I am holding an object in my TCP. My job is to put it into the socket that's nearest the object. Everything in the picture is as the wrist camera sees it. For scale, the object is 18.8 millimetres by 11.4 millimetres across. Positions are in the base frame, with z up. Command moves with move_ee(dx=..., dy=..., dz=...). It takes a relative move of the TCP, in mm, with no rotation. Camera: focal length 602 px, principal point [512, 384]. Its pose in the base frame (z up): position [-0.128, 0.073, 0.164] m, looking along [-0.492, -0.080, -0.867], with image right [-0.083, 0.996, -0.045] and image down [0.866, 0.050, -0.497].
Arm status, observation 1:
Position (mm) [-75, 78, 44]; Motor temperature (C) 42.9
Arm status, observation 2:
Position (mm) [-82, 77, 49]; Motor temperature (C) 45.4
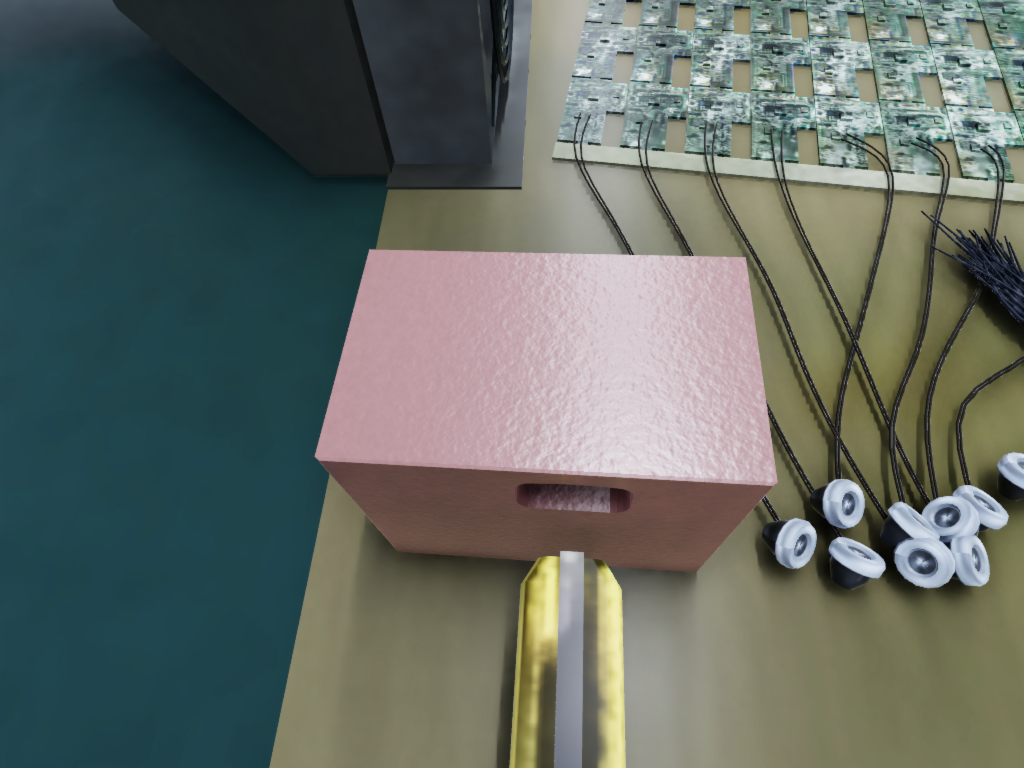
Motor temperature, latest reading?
45.4 C
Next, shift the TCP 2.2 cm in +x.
move_ee(dx=22, dy=0, dz=0)
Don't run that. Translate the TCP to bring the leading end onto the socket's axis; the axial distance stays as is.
move_ee(dx=0, dy=0, dz=10)
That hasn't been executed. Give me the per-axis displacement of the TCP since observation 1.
[-7, -1, 5]
